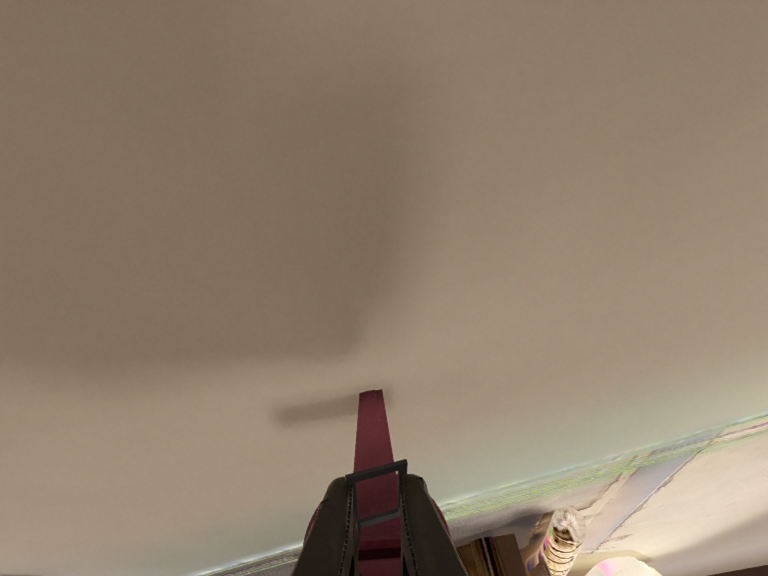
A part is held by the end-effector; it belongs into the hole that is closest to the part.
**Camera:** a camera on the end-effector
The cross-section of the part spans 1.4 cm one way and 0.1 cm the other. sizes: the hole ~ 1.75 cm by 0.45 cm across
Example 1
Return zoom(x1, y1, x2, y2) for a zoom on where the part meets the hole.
zoom(290, 406, 460, 576)
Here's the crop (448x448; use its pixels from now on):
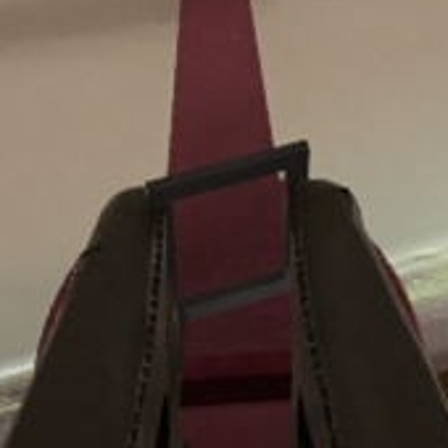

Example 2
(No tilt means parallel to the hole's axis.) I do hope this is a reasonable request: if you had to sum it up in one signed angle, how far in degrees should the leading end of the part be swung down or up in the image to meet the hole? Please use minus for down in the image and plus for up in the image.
+18°

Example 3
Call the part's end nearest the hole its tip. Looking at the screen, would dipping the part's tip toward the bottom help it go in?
No

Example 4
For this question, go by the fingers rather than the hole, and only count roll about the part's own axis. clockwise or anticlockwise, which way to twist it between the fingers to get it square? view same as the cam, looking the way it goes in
clockwise

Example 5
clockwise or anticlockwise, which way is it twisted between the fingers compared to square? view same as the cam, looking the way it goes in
anticlockwise

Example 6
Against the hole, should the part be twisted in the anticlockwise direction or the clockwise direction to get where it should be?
clockwise

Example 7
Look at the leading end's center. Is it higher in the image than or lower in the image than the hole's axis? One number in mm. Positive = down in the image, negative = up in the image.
-1.9

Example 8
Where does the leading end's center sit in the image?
(232, 302)

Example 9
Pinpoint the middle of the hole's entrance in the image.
(231, 378)

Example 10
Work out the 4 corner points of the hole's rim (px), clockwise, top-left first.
(148, 359), (311, 348), (316, 398), (148, 410)

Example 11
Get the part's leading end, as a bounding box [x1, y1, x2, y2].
[156, 275, 306, 330]

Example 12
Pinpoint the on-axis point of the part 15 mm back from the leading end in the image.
(229, 196)

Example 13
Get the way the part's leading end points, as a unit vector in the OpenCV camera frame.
[0.01, 0.88, 0.47]

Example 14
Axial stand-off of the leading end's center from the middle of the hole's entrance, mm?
Can't tell exactly from nearly end-on: probably 15 to 29 mm. A look from the side would help.

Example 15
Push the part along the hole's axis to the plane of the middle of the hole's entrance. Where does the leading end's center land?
(232, 357)

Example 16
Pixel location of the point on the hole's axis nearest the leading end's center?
(230, 326)

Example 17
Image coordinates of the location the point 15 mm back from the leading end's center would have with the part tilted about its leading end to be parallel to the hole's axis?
(231, 253)

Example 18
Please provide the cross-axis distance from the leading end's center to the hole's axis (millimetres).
1.9 mm
